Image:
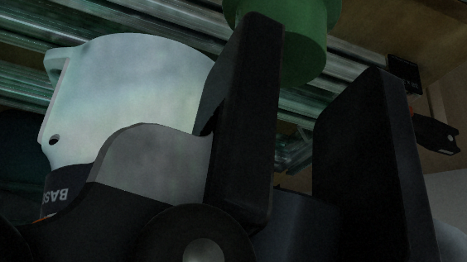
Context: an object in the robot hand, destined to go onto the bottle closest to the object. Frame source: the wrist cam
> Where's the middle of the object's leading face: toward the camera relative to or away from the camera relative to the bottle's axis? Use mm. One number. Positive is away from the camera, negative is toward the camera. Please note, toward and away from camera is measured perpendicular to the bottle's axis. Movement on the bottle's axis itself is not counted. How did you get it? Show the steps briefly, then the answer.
Leading end at [278, 198], bottle at [279, 62]
Gap along the axis ≈ 30.6 mm
Pushed straight on, it lands at [282, 58]
Its miss has a component of 4.8 px toward the camera
Scale that way ≈ 2.93 px/mm
Offset = 4.8 / 2.93 = 1.6 mm
So: -1.6

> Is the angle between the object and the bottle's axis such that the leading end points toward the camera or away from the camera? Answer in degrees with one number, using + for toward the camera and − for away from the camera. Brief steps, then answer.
If it were straight, the object would be seen about 72° from end-on
It's seen about 82° from end-on
Its tail end leans 82 - 72 = 10° away from the camera, so its leading end points toward the camera
So: +10

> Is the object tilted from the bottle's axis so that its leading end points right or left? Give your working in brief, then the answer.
Leading end at [278, 198]
10 mm back along its center line: [265, 258]
If it were straight, that would be at [276, 259]
The difference has a component of 11.5 px left
At about 6.23 px/mm, that's 11.5 / 6.23 = 1.8 mm
Its tail end leans asin(1.8 / 10) = 10° that way, so its leading end points right
So: Right

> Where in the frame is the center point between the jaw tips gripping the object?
[300, 77]

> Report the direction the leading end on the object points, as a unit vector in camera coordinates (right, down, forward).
[0.23, -0.91, 0.34]

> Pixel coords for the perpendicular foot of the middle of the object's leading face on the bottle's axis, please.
[275, 201]
